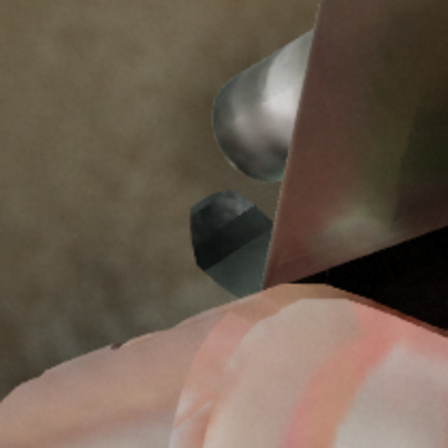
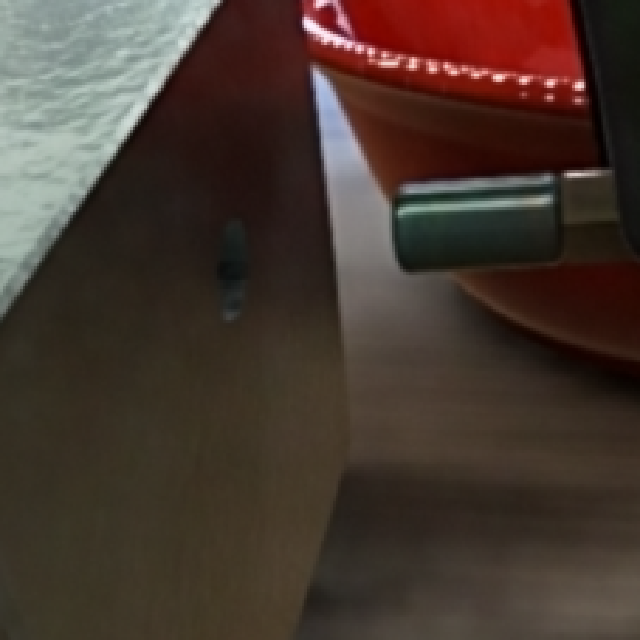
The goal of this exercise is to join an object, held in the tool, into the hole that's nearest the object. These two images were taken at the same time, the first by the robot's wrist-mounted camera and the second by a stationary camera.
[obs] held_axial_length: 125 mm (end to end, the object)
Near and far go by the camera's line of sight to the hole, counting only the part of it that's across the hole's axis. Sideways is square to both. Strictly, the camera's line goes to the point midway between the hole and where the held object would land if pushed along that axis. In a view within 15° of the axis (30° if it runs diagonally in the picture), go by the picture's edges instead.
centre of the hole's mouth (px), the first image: x=237, y=244
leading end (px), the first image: x=251, y=132
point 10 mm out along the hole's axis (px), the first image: x=333, y=181
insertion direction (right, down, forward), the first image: [-0.68, 0.46, 0.57]
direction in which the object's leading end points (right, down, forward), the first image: [-0.68, 0.38, 0.63]
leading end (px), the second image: x=397, y=230
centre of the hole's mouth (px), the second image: x=233, y=269
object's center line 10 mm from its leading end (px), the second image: x=524, y=221
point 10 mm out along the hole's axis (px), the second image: x=366, y=274
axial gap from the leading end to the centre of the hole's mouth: 11.2 mm
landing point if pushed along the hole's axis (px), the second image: x=259, y=226
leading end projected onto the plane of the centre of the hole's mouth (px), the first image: x=144, y=208
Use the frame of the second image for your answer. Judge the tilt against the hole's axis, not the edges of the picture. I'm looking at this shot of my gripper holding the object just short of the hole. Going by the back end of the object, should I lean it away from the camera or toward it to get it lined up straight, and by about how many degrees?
Away from the camera, 3°
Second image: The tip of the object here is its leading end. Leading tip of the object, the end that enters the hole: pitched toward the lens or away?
Away
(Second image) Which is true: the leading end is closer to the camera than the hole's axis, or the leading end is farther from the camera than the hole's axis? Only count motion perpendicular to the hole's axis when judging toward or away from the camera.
farther
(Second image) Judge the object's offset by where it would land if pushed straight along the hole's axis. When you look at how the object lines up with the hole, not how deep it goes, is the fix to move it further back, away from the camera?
No
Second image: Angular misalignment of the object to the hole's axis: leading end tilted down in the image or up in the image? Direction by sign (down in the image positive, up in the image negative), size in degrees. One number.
5
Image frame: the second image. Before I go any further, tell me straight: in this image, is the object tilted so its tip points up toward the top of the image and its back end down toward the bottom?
No
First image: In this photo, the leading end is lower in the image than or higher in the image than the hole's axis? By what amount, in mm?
5.3 mm higher
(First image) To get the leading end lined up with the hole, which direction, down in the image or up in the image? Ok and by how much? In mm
5.3 mm down
